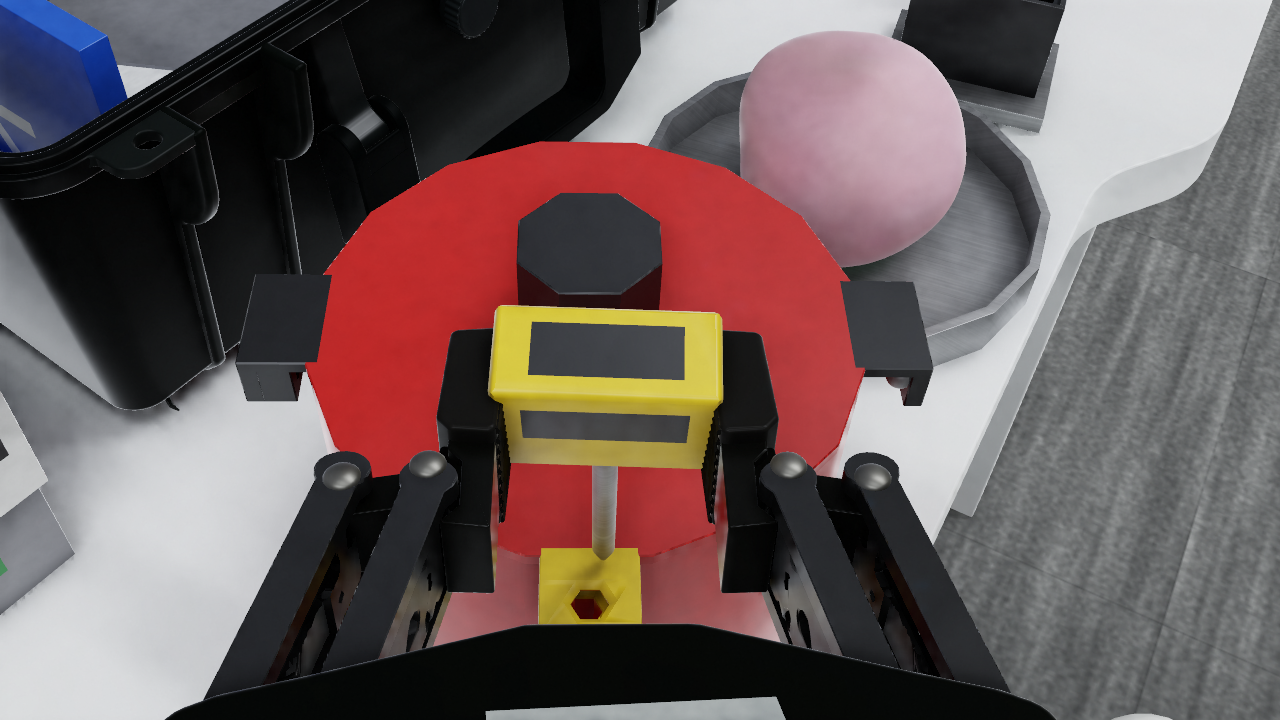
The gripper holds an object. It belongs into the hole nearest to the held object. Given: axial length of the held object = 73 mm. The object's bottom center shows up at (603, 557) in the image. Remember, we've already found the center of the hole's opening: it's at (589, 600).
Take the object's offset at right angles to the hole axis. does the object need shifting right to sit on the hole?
no
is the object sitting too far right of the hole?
yes
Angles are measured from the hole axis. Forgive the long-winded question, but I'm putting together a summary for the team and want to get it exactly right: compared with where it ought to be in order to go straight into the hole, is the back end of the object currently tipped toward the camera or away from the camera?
Toward
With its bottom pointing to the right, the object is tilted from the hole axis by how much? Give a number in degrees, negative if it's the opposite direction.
0
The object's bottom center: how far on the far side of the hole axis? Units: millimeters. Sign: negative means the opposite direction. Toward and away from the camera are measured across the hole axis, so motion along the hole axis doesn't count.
+8
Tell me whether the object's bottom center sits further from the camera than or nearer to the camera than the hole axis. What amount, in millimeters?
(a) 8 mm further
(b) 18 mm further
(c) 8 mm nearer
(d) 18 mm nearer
a
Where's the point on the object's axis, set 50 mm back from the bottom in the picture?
(605, 430)
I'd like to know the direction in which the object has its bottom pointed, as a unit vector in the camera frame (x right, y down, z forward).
[-0.03, 0.50, 0.87]
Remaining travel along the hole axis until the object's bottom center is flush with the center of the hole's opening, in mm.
2 mm
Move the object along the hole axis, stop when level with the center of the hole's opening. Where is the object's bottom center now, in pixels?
(603, 561)
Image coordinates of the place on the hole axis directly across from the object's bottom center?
(589, 596)
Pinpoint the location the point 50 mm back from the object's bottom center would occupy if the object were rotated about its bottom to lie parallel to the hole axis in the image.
(609, 378)
